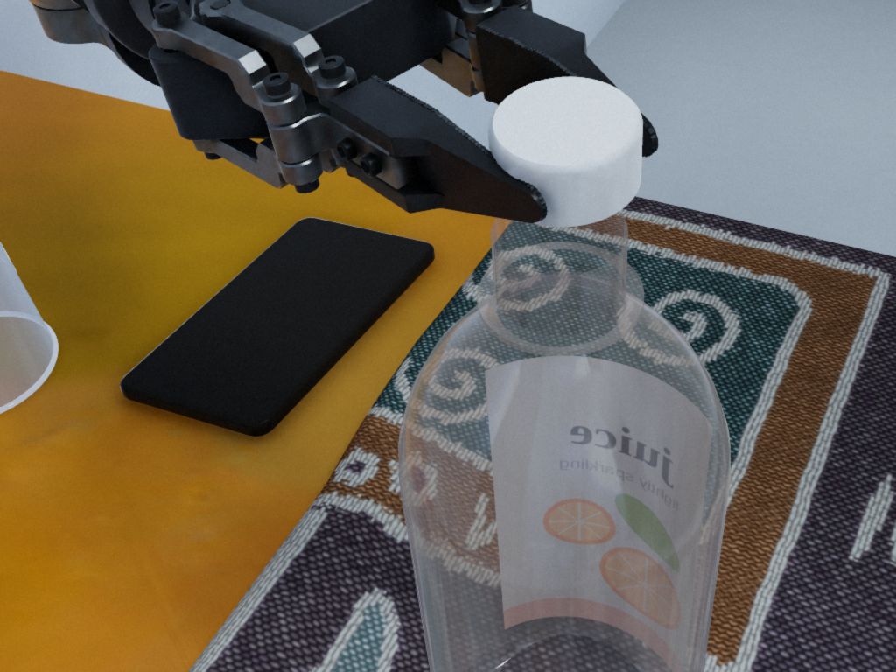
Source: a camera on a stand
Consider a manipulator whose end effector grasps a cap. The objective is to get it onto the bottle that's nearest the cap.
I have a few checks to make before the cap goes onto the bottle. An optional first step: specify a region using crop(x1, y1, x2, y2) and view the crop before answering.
crop(350, 60, 770, 480)
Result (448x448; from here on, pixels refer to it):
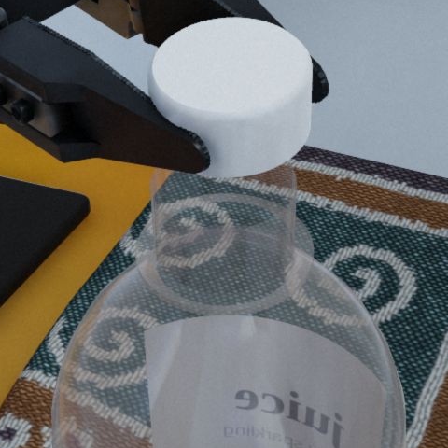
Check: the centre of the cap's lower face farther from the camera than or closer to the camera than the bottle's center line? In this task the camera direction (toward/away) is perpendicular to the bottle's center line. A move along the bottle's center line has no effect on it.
Farther
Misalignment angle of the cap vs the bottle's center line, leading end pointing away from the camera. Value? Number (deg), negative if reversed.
5
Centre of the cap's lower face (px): (230, 123)
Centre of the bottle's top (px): (222, 245)
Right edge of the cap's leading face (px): (310, 120)
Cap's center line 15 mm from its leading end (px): (228, 64)
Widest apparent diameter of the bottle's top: 177 px
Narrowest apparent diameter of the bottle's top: 117 px
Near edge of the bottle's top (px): (223, 307)
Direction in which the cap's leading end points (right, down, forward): [0.10, 0.67, 0.74]
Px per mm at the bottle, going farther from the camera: 3.2
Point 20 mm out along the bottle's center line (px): (221, 168)
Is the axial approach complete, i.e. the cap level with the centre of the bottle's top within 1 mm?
No
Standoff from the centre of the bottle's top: 20.2 mm
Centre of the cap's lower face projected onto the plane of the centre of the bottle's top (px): (231, 200)
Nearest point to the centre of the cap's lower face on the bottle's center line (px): (221, 167)
